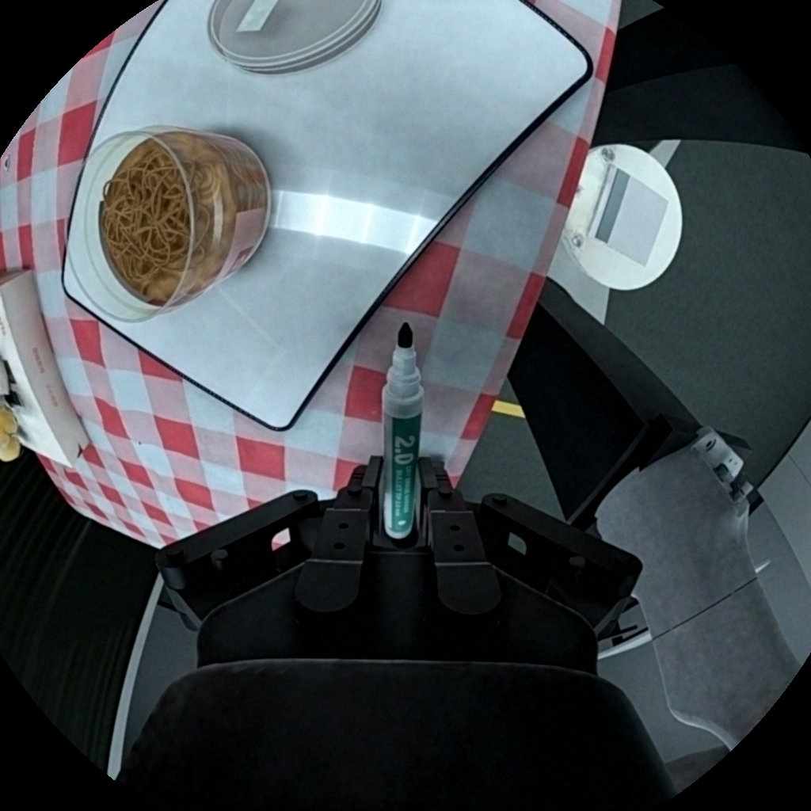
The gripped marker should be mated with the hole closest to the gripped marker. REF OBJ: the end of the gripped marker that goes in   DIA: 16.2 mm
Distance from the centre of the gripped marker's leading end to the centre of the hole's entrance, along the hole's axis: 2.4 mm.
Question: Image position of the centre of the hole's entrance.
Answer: (404, 536)

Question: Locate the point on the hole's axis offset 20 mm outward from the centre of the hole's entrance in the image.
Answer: (405, 518)

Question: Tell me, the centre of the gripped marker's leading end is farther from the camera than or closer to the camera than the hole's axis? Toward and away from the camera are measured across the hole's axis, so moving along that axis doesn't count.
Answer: Farther

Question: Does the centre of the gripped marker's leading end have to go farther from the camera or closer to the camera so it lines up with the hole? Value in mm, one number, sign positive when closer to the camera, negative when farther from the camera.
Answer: +4

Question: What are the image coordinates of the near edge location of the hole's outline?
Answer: (403, 548)

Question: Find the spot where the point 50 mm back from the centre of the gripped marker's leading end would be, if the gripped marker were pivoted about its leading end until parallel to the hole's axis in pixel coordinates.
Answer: (400, 474)

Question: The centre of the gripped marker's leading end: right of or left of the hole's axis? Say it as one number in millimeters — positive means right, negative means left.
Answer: -4

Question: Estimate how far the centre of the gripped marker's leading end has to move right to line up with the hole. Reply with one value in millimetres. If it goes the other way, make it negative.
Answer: +4

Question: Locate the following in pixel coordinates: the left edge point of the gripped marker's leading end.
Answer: (385, 527)

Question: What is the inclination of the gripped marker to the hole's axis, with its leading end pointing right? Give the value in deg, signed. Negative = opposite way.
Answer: 0

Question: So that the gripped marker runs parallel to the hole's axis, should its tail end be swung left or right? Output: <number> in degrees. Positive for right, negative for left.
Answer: 0

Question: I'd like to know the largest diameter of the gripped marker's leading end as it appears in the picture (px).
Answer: 26 px

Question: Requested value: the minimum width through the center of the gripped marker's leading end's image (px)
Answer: 21 px

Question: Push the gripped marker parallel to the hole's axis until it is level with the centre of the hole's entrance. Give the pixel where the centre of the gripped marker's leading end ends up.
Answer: (398, 530)

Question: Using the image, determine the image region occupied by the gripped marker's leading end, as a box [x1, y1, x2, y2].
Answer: [385, 518, 411, 539]

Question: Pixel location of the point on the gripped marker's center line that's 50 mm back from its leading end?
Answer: (400, 474)

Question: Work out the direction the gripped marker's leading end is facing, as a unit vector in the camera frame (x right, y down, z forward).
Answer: [-0.03, 0.80, 0.60]

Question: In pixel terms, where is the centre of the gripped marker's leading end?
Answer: (398, 528)
